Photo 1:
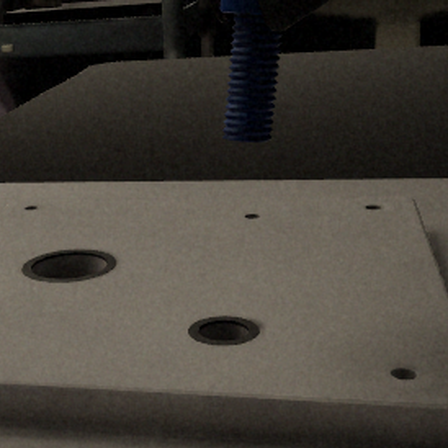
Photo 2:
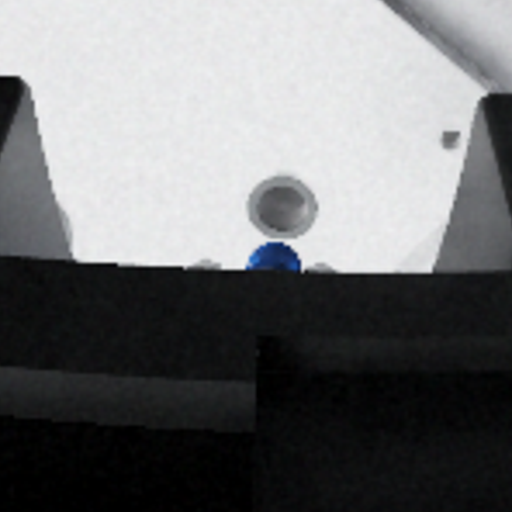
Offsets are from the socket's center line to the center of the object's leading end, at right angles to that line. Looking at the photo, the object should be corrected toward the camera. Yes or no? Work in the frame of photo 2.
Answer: No
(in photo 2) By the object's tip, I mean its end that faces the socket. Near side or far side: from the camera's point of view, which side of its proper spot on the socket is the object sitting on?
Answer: Near side
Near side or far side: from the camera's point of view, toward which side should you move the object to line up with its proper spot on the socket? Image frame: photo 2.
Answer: Far side
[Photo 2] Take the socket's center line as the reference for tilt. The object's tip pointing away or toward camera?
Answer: away
